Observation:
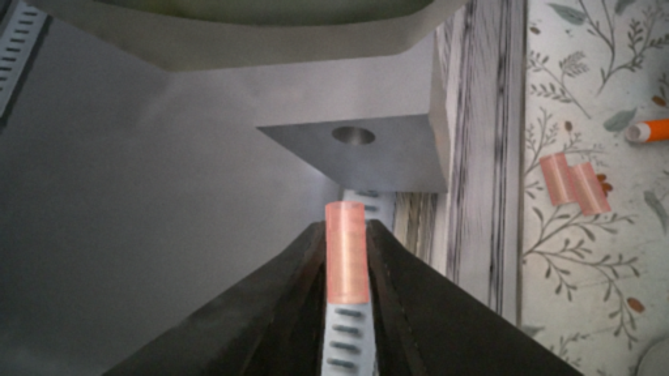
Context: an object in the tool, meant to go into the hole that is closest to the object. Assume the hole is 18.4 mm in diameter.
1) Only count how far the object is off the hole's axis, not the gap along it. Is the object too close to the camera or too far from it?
Too close
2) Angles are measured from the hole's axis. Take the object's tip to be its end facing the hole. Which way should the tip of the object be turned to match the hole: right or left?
Right
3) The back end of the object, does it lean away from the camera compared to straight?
No
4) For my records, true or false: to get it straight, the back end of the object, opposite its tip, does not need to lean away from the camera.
False
